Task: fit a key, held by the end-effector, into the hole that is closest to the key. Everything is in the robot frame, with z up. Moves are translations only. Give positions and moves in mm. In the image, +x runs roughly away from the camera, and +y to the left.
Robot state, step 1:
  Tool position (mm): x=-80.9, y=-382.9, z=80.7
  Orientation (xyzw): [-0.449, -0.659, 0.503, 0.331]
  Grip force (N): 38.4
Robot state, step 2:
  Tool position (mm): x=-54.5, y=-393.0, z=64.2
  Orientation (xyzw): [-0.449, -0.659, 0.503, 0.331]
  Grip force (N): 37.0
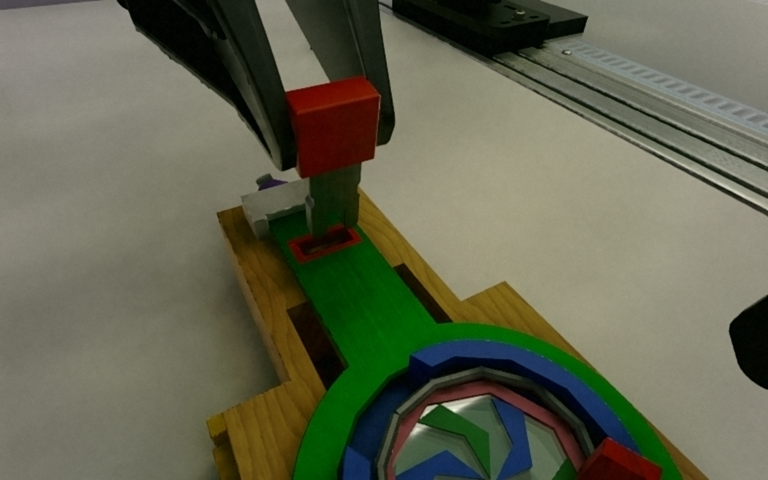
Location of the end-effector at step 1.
x=-80.9, y=-382.9, z=80.7

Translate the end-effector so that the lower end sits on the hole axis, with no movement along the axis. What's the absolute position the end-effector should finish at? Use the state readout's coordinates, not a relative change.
x=-53.9, y=-390.0, z=64.2

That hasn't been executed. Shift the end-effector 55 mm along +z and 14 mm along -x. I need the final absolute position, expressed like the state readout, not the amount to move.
x=-68.5, y=-393.0, z=119.2
